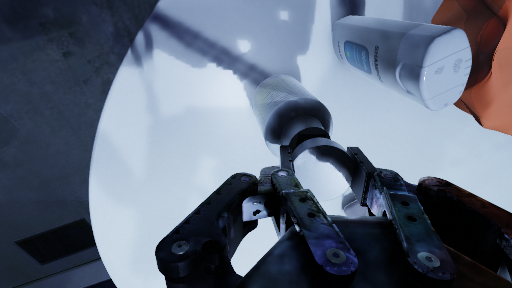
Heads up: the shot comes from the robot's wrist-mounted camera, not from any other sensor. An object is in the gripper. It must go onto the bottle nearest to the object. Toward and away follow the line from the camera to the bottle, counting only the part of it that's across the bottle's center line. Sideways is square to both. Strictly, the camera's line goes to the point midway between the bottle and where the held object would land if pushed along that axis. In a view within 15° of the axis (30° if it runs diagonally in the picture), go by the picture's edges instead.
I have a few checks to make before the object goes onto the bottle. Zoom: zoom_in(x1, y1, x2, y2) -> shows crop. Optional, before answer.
zoom_in(270, 100, 380, 210)
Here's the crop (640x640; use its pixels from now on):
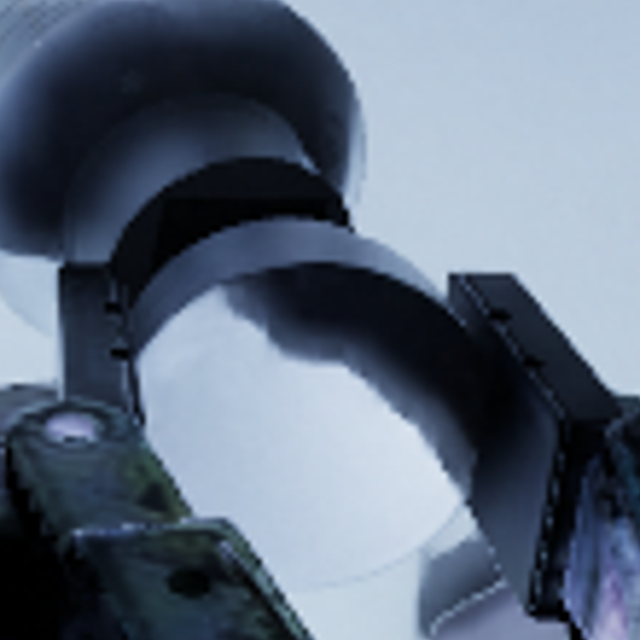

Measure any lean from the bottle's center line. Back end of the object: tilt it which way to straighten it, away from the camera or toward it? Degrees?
Away from the camera, 14.4°

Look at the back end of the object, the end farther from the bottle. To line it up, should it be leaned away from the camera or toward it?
Away

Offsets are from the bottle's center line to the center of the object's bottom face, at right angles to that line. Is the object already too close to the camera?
No

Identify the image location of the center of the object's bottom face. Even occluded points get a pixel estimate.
x=276, y=366

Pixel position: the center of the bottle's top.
x=230, y=274

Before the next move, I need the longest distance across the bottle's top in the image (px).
268 px

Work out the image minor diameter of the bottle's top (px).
210 px

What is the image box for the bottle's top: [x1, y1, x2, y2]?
[102, 156, 355, 382]

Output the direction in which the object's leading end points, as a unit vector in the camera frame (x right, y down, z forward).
[0.06, -0.37, 0.93]

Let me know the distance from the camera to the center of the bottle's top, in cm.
18.2 cm

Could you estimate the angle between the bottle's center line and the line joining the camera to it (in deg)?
37.8 degrees

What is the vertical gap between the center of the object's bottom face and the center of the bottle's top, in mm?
14.1 mm

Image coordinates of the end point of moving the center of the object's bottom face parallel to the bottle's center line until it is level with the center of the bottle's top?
x=233, y=302

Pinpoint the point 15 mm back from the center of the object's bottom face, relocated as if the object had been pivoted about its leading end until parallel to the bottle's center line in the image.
x=329, y=445

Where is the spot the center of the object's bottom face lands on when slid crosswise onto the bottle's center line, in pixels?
x=273, y=337

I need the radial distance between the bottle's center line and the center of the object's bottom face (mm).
4.1 mm
